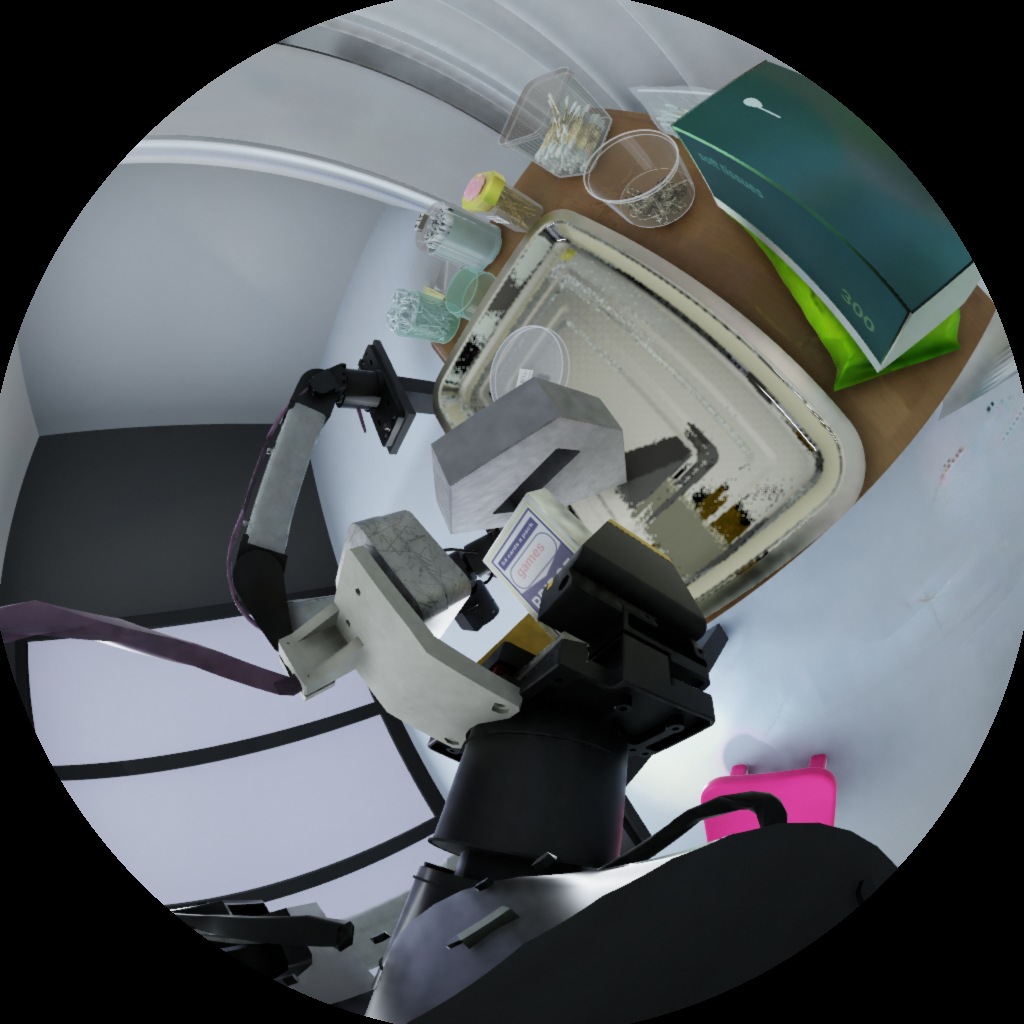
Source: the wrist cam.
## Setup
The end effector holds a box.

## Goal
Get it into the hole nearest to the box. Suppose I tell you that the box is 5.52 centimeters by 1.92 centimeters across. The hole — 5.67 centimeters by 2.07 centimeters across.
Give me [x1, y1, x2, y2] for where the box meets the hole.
[400, 380, 660, 640]
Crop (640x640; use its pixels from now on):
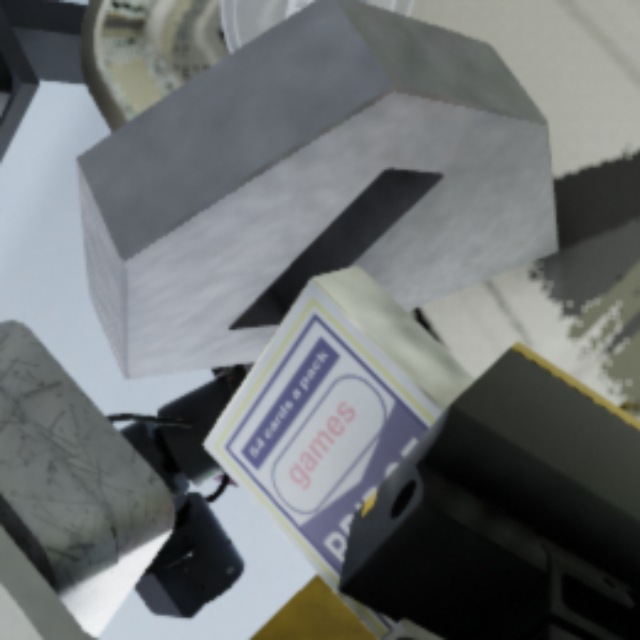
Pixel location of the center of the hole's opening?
[331, 255]
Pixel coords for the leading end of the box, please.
[275, 357]
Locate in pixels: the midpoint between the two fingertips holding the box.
[429, 494]
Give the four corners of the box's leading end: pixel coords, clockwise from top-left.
[309, 274], [358, 262], [248, 423], [199, 445]
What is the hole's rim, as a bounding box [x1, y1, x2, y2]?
[225, 167, 446, 330]
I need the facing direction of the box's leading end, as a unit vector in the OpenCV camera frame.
[-0.65, -0.68, 0.34]
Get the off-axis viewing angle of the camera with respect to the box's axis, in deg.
71.5
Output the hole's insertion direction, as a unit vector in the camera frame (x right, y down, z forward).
[-0.43, -0.83, 0.34]
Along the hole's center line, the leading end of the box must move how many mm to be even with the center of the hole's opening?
8.3 mm
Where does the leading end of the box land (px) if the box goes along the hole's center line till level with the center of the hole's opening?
[260, 327]
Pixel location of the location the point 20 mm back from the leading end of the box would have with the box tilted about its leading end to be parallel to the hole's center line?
[314, 432]
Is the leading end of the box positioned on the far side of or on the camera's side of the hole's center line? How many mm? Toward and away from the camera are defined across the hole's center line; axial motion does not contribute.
18.6 mm to the far side
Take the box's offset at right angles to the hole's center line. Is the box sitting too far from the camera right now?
Yes
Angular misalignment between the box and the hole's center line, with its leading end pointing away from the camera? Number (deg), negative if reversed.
0.1
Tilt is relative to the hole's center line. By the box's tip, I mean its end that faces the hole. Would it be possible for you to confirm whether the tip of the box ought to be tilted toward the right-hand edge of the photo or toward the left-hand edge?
It ought to be tilted toward the right-hand edge.
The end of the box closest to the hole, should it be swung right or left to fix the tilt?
It should be swung right.
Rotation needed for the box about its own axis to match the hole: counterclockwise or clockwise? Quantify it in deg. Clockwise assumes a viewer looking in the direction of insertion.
1.2 degrees counterclockwise
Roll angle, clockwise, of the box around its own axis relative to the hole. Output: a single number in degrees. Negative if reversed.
1.2
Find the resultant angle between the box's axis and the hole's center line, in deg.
15.8
